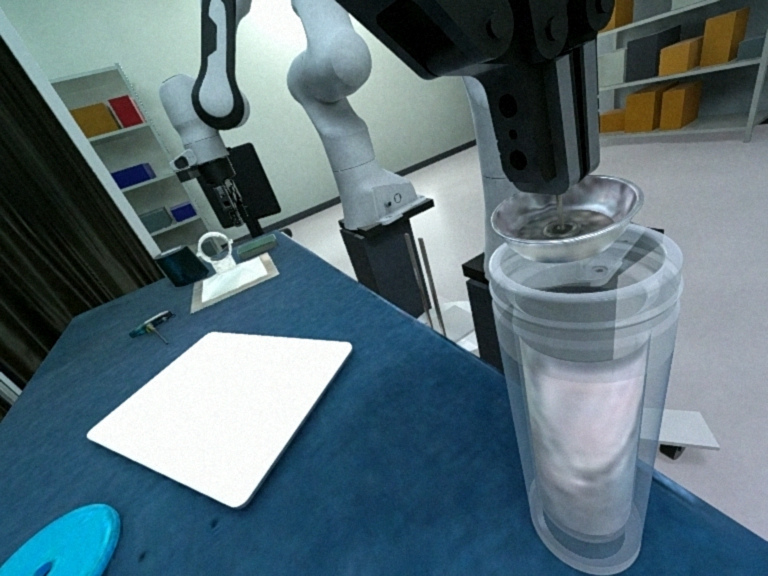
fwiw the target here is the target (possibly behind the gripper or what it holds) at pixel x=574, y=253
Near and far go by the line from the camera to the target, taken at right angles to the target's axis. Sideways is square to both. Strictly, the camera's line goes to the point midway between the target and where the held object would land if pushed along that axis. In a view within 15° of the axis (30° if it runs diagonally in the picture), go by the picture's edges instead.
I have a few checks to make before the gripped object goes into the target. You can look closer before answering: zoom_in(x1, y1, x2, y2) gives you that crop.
zoom_in(380, 80, 740, 440)
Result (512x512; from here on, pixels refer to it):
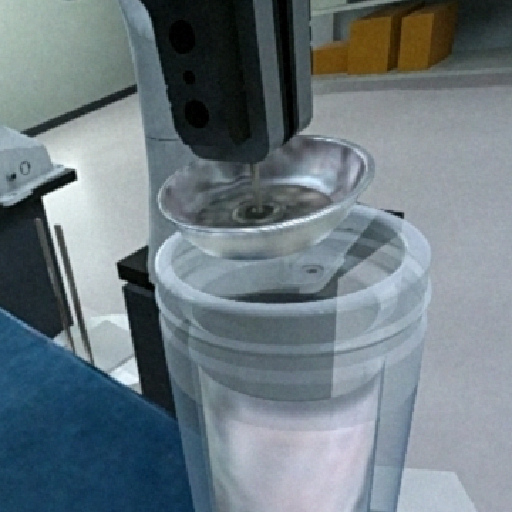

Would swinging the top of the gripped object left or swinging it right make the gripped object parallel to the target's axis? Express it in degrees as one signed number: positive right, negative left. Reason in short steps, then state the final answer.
Bottom at (260, 229)
10 mm back along its center line: (257, 195)
If it were straight, that would be at (259, 193)
The difference has a component of 2.2 px left
At about 4.47 px/mm, that's 2.2 / 4.47 = 0.5 mm
Its top leans asin(0.5 / 10) = 3° that way, so its bottom points right
Answer: 3

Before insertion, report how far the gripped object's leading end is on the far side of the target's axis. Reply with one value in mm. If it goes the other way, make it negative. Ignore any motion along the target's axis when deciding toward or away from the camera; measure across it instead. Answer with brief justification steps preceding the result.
Bottom at (260, 229), target at (275, 246)
Gap along the axis ≈ 4.8 mm
Pushed straight in, it lands at (260, 245)
Its miss has a component of 2.1 px away from the camera
Scale that way ≈ 1.75 px/mm
Offset = 2.1 / 1.75 = 1.2 mm
Answer: 1.2
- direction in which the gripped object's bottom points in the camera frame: [0.36, 0.77, 0.53]
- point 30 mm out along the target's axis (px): (274, 132)
